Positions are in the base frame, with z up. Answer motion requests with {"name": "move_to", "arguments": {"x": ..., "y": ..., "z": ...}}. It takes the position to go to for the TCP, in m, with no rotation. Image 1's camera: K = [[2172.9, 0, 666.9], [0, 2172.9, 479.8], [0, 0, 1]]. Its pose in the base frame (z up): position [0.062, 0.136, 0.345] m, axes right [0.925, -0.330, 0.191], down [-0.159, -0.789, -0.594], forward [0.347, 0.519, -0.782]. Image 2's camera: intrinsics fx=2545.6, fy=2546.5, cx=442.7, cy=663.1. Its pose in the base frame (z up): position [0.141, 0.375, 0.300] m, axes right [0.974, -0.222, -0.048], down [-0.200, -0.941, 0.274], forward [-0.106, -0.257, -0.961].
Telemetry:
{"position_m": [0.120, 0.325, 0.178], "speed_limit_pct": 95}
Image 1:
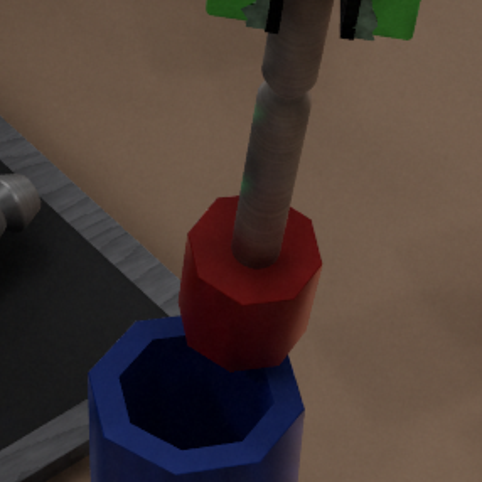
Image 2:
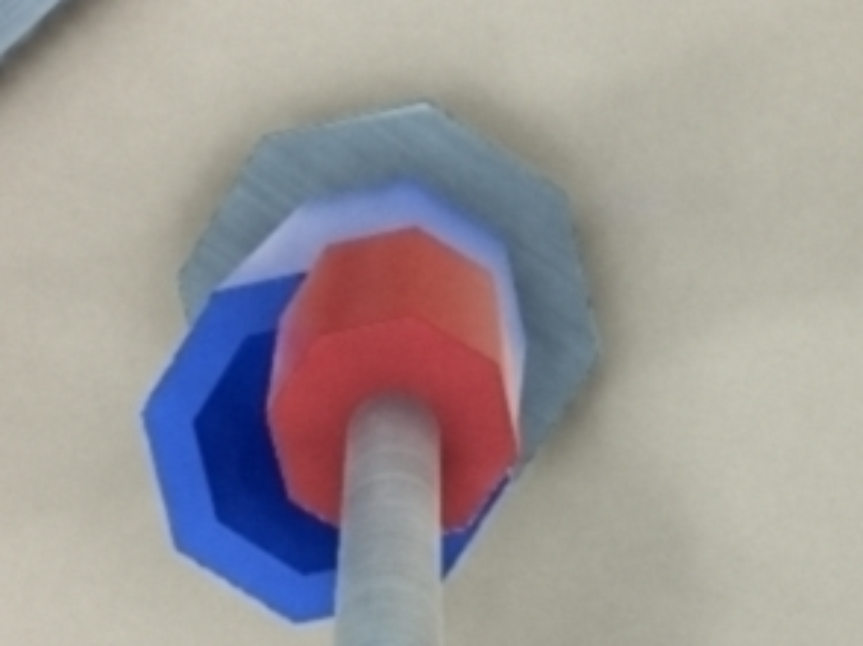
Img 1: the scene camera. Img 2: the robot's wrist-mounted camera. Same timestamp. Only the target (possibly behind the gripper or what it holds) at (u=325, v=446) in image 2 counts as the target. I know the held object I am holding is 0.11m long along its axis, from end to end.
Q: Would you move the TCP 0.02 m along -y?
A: {"name": "move_to", "arguments": {"x": 0.120, "y": 0.305, "z": 0.178}}
